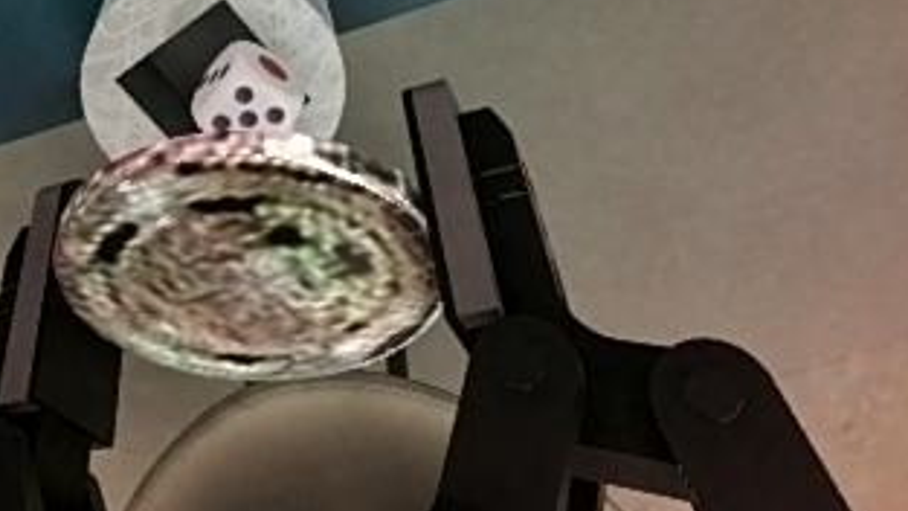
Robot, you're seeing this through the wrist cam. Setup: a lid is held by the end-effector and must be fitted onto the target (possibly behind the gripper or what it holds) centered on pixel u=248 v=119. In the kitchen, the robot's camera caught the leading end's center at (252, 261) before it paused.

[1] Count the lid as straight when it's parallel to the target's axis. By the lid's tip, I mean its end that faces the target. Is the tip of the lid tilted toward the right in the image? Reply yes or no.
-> yes
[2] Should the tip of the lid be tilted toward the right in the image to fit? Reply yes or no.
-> no
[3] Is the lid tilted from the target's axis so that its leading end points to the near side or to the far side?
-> Near side
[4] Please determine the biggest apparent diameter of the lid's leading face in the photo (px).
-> 394 px
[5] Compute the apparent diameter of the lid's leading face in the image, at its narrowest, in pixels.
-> 230 px
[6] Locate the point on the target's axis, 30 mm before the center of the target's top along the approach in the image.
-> (250, 207)
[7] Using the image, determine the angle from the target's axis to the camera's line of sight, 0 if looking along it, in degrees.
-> 28.8 deg
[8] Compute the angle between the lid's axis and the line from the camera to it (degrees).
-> 56.7 deg
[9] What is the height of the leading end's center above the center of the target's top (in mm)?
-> 43.7 mm
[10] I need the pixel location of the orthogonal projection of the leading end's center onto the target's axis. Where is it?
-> (251, 259)
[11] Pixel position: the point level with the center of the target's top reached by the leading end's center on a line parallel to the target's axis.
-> (249, 120)
